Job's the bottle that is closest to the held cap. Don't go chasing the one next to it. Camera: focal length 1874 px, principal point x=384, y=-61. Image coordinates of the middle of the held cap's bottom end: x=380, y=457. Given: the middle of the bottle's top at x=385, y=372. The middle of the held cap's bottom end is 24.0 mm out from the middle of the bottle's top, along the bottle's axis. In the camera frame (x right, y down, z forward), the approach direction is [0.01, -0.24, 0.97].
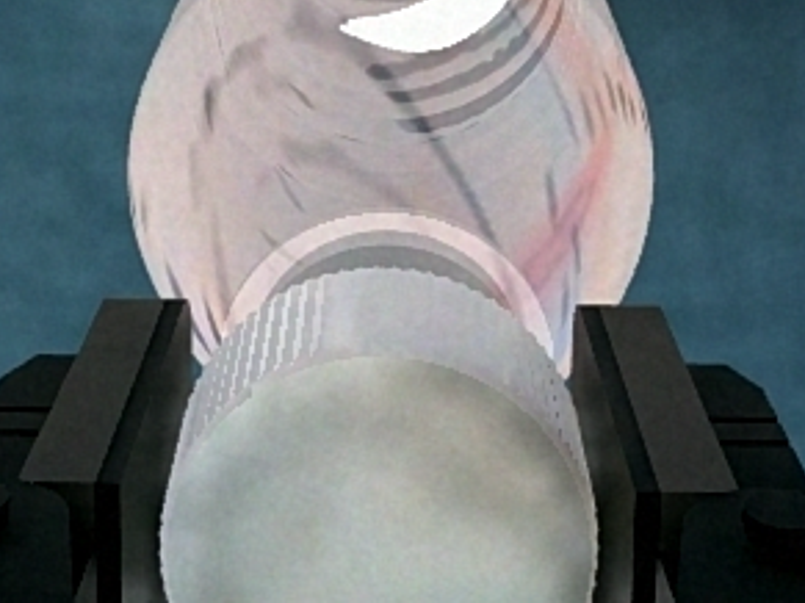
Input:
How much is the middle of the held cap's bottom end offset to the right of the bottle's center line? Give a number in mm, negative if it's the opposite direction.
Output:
-0.3
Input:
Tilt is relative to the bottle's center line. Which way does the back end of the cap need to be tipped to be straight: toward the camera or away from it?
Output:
The back end needs to be tipped away from the camera.
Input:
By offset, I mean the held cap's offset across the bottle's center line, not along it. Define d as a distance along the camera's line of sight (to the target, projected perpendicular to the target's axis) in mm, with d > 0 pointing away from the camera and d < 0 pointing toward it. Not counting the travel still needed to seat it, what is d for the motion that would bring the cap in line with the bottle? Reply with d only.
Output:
4.5
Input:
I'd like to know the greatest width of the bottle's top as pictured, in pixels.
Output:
338 px
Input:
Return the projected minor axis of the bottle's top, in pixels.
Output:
307 px
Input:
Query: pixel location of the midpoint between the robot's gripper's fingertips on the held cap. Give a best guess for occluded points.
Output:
x=379, y=443
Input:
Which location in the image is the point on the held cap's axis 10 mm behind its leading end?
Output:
x=379, y=512
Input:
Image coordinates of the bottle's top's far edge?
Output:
x=382, y=524
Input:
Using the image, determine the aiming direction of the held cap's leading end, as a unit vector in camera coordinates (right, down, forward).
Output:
[0.01, -0.15, 0.99]
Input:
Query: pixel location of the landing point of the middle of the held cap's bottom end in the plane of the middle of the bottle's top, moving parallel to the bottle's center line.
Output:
x=384, y=328
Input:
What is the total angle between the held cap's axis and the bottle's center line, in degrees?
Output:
5°
